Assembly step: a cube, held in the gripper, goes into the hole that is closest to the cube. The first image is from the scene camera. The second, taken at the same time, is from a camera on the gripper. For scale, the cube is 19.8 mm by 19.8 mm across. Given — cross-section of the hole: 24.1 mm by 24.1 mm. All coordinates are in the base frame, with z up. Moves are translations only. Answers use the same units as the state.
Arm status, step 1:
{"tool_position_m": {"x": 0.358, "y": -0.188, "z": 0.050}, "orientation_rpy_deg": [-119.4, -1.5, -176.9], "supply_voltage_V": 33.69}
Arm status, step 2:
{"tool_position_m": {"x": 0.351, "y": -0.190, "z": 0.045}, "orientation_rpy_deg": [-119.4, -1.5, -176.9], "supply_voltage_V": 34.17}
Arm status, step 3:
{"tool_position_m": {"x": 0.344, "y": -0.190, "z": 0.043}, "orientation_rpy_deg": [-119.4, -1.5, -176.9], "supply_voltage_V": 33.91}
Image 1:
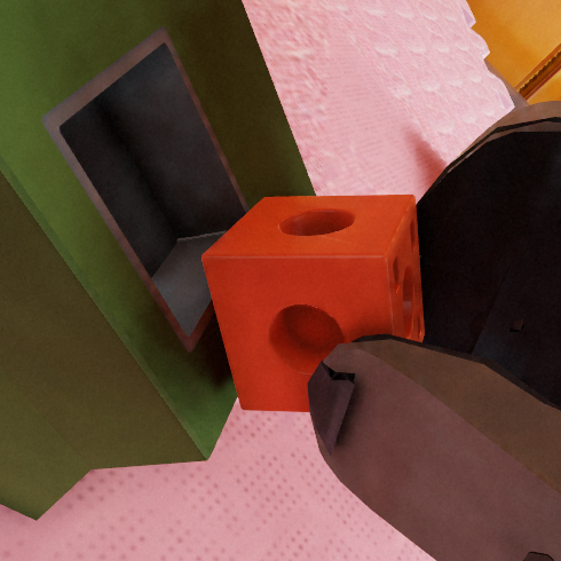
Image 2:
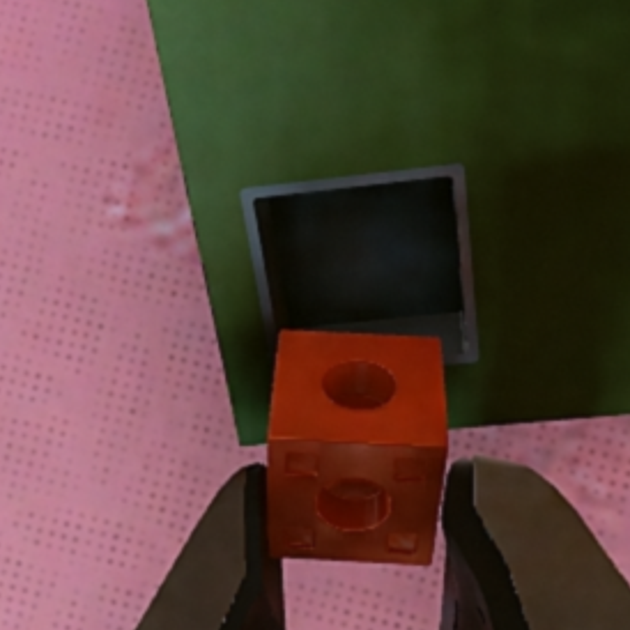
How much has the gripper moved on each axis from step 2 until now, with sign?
{"x": -0.007, "y": 0.000, "z": -0.002}
